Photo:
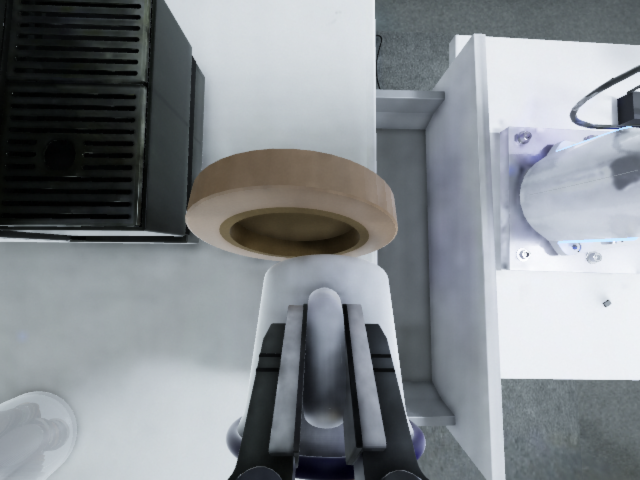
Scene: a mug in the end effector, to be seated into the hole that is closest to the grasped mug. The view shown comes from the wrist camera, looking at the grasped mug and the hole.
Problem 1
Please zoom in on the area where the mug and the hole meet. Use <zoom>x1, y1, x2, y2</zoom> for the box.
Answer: <zoom>100, 80, 470, 450</zoom>
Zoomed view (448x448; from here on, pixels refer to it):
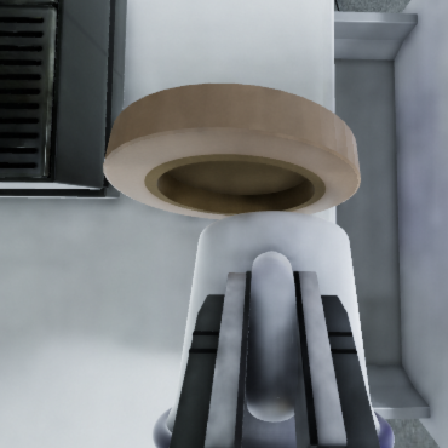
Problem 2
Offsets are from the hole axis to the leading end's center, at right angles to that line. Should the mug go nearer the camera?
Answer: Yes
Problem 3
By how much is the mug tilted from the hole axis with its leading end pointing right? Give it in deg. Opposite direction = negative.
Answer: 1
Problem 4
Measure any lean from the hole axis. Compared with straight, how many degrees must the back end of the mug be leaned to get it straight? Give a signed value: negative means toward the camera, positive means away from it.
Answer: +9°
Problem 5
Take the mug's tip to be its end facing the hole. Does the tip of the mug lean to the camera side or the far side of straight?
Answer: It leans to the far side, by 9°.
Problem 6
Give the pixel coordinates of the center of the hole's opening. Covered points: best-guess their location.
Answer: (238, 194)
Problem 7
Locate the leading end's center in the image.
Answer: (273, 236)
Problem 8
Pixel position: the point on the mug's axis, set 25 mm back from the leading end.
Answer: (273, 283)
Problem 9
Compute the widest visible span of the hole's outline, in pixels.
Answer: 158
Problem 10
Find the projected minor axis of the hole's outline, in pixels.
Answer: 53
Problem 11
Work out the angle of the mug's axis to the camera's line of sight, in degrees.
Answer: 72
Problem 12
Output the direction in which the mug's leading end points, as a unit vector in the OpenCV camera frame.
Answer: [0.02, -0.88, 0.47]
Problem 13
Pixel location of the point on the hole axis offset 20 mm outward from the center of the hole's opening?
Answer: (236, 230)
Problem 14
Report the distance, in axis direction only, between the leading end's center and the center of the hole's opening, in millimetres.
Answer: 21.0
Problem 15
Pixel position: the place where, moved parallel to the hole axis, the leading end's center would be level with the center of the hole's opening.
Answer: (273, 201)
